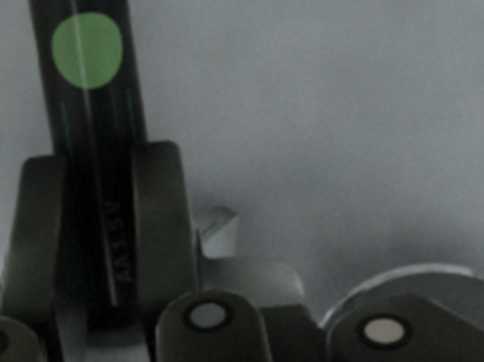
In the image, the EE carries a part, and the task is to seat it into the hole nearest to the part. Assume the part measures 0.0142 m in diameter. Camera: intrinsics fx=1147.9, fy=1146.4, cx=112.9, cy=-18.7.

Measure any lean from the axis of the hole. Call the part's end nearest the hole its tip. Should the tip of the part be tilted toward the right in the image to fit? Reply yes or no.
no
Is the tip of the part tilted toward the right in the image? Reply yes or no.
yes
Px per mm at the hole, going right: 6.5
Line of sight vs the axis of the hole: 62 degrees
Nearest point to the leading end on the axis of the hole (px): (98, 284)
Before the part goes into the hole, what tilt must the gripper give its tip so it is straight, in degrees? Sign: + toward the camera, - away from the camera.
+4°
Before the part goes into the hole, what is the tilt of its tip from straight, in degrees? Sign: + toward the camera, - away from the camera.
-4°
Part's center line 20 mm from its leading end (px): (104, 167)
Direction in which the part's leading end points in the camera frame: [0.14, 0.95, 0.27]
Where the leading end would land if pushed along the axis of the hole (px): (120, 305)
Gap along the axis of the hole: 3.3 mm
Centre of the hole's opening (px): (97, 304)
